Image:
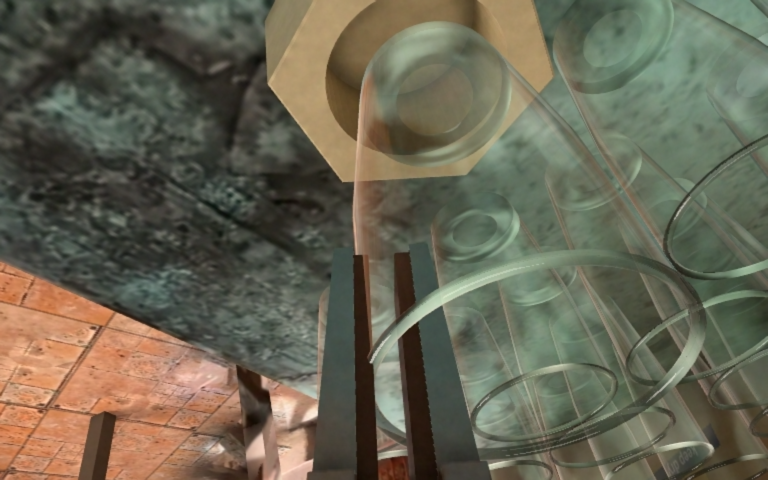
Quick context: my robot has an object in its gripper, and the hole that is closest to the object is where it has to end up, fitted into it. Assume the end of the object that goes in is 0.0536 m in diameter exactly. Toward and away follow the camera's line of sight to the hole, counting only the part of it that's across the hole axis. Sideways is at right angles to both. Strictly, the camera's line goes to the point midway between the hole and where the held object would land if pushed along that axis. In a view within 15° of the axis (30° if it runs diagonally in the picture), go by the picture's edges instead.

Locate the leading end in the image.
[431, 92]

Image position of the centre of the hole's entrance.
[417, 80]

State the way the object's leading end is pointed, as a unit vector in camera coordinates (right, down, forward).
[-0.11, -0.67, 0.73]

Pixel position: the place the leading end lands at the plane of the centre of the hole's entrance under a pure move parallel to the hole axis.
[428, 84]

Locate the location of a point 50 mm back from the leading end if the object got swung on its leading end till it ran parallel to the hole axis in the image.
[475, 196]

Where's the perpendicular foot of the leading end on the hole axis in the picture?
[420, 88]

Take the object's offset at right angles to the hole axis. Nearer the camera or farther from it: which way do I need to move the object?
Nearer the camera.

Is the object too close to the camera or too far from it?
Too far

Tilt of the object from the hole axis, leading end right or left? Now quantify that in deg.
right, 1°

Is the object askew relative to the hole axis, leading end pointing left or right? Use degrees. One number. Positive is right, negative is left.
1

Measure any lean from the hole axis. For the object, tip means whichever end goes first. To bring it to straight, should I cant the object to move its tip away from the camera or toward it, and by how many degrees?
Tip toward the camera, 5°

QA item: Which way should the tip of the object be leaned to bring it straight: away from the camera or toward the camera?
The tip should be leaned 5° toward the camera.
